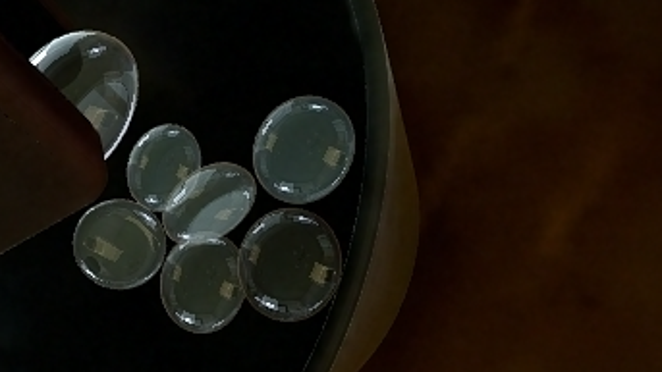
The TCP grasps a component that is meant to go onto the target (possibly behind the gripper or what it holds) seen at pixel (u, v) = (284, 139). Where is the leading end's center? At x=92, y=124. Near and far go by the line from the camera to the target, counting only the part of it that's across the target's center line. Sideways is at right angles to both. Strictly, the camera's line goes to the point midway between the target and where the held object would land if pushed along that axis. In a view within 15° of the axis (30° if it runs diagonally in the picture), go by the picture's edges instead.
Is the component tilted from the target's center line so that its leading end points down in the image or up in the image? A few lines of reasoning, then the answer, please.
Leading end at x=92, y=124
10 mm back along its center line: x=17, y=75
If it were straight, that would be at x=12, y=92
The difference has a component of 16.1 px up in the image
At about 9.66 px/mm, that's 16.1 / 9.66 = 1.7 mm
Its back end leans asin(1.7 / 10) = 10° that way, so its leading end points down in the image
Final answer: down
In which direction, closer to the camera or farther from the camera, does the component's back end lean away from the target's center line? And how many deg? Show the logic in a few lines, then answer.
Leading end at x=92, y=124
10 mm back along its center line: x=17, y=75
If it were straight, that would be at x=12, y=92
The difference has a component of 4.1 px farther from the camera
At about 4.52 px/mm, that's 4.1 / 4.52 = 0.9 mm
Its back end leans asin(0.9 / 10) = 5° that way, so its leading end points closer to the camera
Final answer: 5 degrees farther
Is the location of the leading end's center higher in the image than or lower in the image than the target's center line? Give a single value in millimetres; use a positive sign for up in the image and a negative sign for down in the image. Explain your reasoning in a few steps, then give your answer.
Leading end at x=92, y=124, target at x=284, y=139
Gap along the axis ≈ 32.8 mm
Pushed straight on, it lands at x=252, y=188
Its miss has a component of 57.9 px down in the image
Scale that way ≈ 6.01 px/mm
Offset = 57.9 / 6.01 = 9.6 mm
Final answer: -9.6
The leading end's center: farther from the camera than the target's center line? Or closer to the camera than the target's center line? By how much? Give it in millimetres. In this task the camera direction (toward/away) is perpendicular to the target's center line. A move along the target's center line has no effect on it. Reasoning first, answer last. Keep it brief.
Leading end at x=92, y=124, target at x=284, y=139
Gap along the axis ≈ 32.8 mm
Pushed straight on, it lands at x=252, y=188
Its miss has a component of 7.7 px farther from the camera
Scale that way ≈ 4.72 px/mm
Offset = 7.7 / 4.72 = 1.6 mm
Final answer: 1.6 mm farther
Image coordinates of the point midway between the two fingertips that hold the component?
x=23, y=145
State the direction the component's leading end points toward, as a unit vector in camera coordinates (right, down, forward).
[0.57, 0.37, 0.73]
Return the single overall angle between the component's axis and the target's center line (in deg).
11
